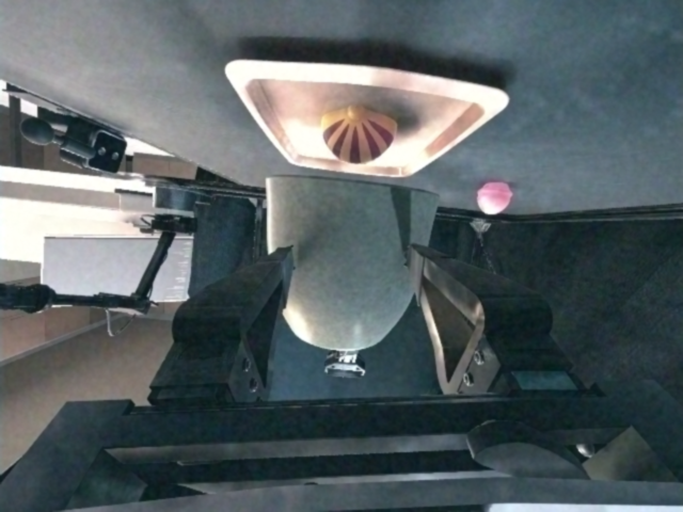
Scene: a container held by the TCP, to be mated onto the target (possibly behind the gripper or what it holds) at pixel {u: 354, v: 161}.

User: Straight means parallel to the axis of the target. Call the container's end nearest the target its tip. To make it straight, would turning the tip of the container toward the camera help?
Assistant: No

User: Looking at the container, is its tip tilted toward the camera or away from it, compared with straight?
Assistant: toward

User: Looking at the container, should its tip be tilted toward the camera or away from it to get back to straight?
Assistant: away
